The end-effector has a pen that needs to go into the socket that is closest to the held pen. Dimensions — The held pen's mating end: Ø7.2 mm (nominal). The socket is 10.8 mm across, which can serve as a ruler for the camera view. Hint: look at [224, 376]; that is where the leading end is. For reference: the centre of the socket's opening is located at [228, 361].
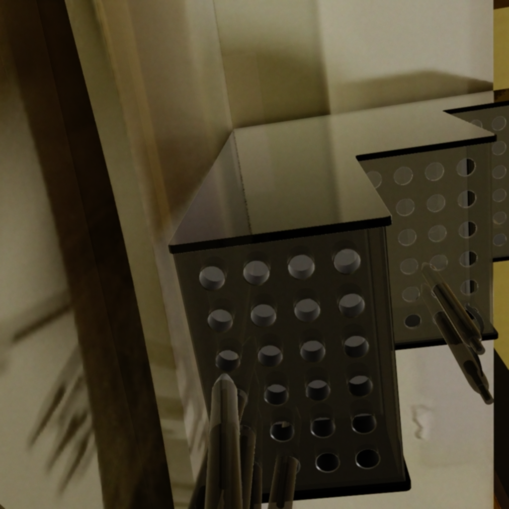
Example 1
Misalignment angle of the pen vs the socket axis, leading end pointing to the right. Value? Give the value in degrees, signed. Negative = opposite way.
-4
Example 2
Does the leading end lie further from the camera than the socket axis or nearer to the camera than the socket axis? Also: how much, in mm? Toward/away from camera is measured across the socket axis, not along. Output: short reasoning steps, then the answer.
Leading end at [224, 376], socket at [228, 361]
Gap along the axis ≈ 8.1 mm
Pushed straight in, it lands at [226, 366]
Its miss has a component of 5.7 px further from the camera
Scale that way ≈ 1.91 px/mm
Offset = 5.7 / 1.91 = 3.0 mm
Final answer: 3.0 mm further
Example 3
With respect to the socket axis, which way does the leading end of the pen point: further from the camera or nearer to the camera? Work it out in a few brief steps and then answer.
If it were straight, the pen would be seen about 33° from end-on
It's seen about 22° from end-on
Its rear end leans 33 - 22 = 11° nearer to the camera, so its leading end points further from the camera
Final answer: further
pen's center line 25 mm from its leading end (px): [224, 400]
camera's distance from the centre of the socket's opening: 26.1 cm
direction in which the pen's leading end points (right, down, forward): [-0.05, -0.17, 0.98]
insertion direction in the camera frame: [0.06, -0.35, 0.94]
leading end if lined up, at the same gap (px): [226, 370]
